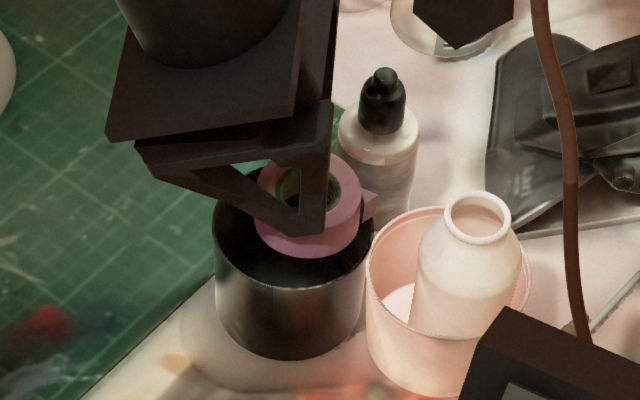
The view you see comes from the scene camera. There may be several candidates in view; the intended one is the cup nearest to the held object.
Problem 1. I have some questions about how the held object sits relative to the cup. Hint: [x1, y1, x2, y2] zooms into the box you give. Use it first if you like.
[130, 50, 480, 400]
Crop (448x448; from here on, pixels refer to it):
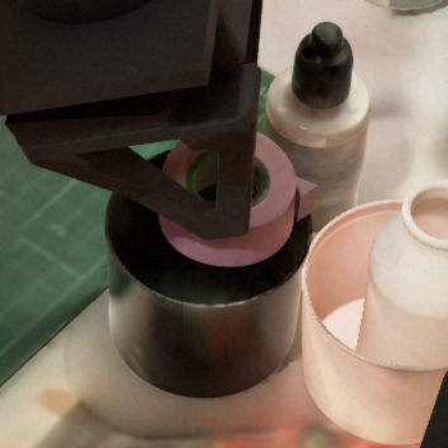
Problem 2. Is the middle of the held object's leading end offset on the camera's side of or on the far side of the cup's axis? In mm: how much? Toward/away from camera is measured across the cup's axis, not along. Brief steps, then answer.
Lower end at (225, 213), cup at (208, 223)
Gap along the axis ≈ 4.4 mm
Pushed straight in, it lands at (225, 222)
Its miss has a component of 2.0 px away from the camera
Scale that way ≈ 2.51 px/mm
Offset = 2.0 / 2.51 = 0.8 mm
Final answer: far side, 0.8 mm
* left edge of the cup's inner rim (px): (108, 216)
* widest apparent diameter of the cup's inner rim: 200 px
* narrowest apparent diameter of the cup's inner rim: 156 px
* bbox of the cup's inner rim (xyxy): [108, 147, 308, 303]
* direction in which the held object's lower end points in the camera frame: [-0.07, 0.61, 0.79]
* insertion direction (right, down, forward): [-0.05, 0.63, 0.77]
